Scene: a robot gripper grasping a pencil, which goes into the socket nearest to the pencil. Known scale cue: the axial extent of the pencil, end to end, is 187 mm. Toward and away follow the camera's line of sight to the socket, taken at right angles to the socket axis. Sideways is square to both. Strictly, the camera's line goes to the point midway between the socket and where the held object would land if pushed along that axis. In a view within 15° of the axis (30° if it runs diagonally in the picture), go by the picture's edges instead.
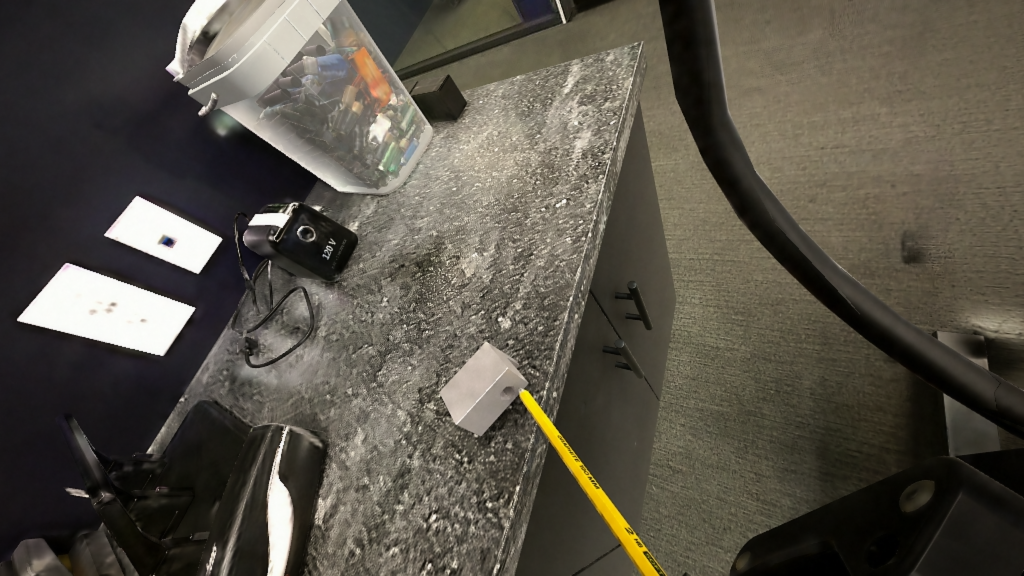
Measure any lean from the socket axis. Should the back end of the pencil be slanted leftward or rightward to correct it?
It should be slanted rightward.
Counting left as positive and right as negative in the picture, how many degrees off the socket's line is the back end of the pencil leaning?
2°
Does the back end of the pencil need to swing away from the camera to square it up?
Yes
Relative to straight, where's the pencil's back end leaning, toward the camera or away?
It's leaning toward the camera.
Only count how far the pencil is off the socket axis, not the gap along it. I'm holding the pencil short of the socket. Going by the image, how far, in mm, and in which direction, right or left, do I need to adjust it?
8.8 mm, left
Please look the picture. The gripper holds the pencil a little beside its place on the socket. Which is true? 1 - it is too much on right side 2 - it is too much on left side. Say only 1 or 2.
1
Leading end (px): (518, 387)
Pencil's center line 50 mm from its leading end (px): (548, 429)
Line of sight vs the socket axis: 50°
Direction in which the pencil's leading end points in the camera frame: [-0.34, -0.24, 0.91]
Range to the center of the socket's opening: 26.6 cm
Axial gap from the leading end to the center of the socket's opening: 2.1 mm
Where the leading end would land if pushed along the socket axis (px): (517, 385)
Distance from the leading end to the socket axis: 8.8 mm
